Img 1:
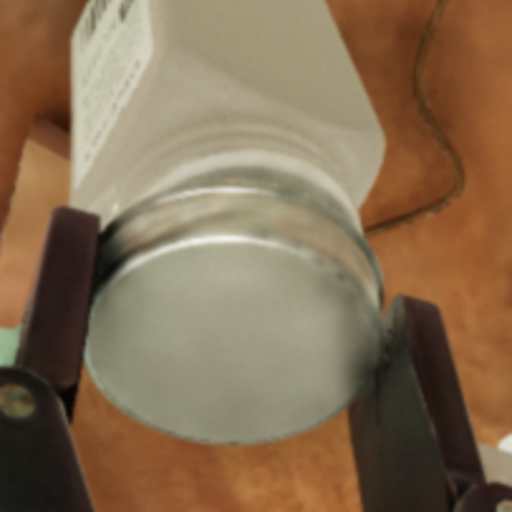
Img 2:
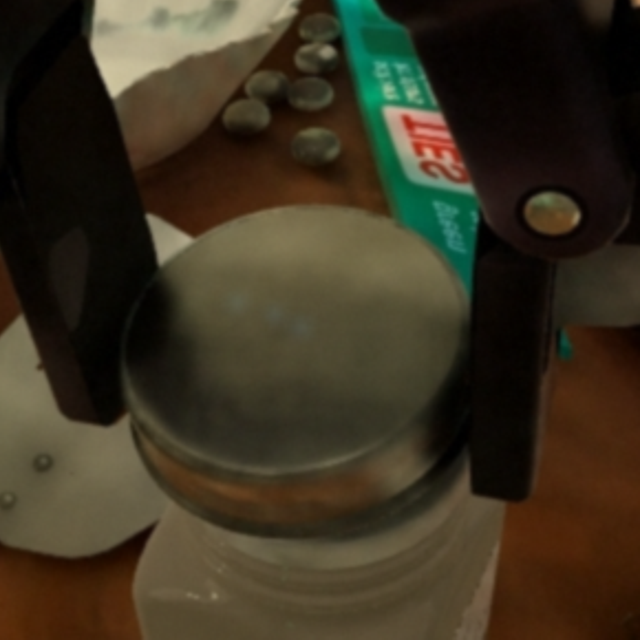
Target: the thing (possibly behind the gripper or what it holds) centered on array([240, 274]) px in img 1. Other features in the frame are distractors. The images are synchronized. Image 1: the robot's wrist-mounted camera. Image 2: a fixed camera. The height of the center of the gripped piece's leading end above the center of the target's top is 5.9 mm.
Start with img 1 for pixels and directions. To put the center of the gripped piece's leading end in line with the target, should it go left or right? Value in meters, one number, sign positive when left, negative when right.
-0.002
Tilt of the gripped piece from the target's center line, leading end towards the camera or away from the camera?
towards
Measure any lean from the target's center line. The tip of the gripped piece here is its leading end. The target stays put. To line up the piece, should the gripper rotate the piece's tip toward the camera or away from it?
Rotate the tip 6° away from the camera.
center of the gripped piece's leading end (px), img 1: [231, 295]
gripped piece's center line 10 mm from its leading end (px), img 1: [230, 343]
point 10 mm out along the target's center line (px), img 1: [247, 314]
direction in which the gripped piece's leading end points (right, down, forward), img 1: [0.03, -0.62, 0.79]
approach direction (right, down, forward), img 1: [-0.08, -0.52, 0.85]
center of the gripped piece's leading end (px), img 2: [302, 382]
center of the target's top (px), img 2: [319, 417]
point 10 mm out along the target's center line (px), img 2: [317, 361]
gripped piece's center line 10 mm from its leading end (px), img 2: [291, 331]
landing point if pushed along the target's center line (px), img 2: [304, 414]
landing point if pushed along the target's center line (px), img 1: [227, 271]
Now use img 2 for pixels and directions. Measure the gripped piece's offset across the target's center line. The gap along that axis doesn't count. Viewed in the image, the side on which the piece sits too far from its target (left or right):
Left
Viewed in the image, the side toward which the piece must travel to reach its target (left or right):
Right
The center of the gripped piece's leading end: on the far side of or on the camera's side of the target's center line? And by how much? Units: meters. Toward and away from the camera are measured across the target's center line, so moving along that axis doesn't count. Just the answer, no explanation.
far side, 0.001 m
